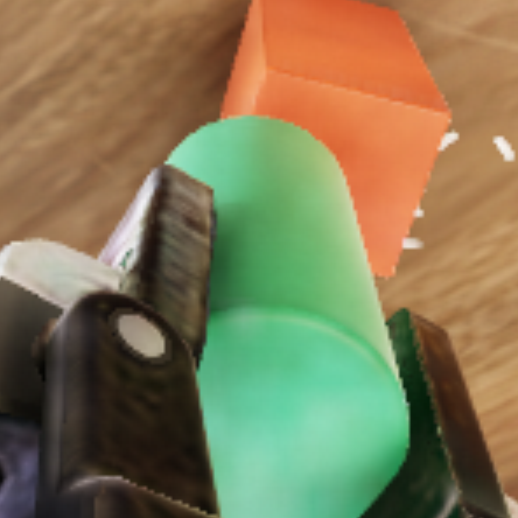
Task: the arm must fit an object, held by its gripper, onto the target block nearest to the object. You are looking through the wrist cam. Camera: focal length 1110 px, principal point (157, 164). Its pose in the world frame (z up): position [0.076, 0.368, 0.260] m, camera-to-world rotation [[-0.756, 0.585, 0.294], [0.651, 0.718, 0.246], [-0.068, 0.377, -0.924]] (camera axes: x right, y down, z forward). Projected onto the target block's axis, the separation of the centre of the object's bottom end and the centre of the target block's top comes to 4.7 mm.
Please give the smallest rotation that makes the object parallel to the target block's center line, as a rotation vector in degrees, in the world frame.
[0, 1, 0]
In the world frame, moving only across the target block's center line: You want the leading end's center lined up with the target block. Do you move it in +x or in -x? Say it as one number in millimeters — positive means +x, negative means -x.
-11
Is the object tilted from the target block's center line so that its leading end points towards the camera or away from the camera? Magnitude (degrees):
1° away
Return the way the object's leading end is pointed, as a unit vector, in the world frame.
[0.01, 0.01, -1.00]
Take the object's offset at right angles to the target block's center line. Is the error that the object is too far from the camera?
Yes
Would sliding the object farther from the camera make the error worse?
Yes
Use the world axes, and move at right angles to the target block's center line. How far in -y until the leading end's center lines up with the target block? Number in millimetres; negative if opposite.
-6
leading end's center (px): (251, 204)
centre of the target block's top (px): (331, 176)
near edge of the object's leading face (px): (240, 112)
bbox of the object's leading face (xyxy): [155, 113, 349, 289]
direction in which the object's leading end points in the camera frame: [0.07, -0.37, 0.93]
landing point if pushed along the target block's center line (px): (251, 191)
